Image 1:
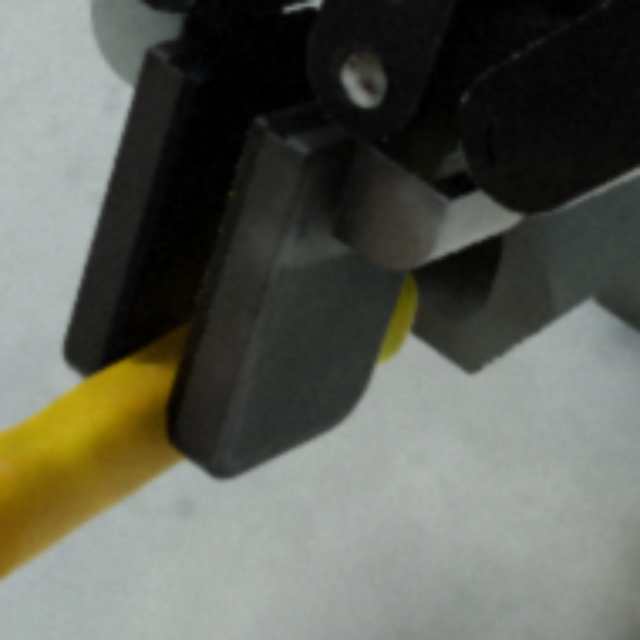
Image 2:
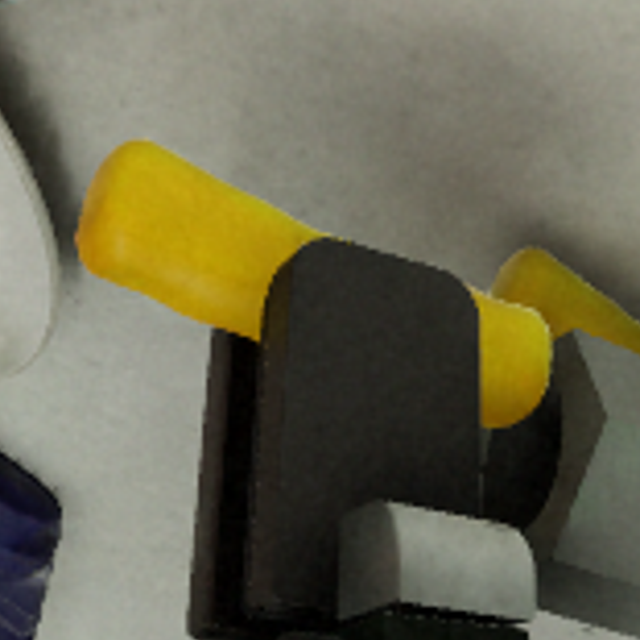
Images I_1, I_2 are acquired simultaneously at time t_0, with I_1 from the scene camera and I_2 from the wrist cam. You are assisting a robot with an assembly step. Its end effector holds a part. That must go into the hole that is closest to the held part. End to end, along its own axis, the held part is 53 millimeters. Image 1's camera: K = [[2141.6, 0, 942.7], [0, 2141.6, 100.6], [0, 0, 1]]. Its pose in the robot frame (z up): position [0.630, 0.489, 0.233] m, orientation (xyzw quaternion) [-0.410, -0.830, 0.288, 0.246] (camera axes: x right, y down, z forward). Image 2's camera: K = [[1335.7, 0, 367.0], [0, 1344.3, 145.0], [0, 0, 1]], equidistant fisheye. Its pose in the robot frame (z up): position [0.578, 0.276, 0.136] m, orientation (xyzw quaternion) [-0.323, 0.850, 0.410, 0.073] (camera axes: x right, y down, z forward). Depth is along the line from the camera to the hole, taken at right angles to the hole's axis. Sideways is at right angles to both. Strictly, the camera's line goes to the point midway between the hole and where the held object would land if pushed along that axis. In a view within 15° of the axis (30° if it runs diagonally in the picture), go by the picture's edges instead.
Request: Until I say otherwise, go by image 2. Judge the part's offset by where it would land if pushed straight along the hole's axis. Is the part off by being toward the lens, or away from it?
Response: Away from the lens, 1.3 mm.
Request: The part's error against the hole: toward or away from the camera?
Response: Away
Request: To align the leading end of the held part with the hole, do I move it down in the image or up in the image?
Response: down
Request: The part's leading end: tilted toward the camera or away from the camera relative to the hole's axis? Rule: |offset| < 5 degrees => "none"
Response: none
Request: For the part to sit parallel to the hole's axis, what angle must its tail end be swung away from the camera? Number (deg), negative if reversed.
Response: +1
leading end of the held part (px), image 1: (387, 291)
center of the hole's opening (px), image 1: (440, 237)
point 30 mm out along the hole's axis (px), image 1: (223, 358)
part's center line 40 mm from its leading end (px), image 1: (79, 459)
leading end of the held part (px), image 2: (531, 376)
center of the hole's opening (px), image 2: (521, 458)
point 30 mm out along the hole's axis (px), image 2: (283, 369)
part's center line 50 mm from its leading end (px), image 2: (123, 206)
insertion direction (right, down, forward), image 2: [0.86, 0.39, 0.32]
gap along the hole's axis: 1.9 mm
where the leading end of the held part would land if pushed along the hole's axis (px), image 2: (544, 381)
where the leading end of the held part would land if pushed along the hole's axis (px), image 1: (399, 284)
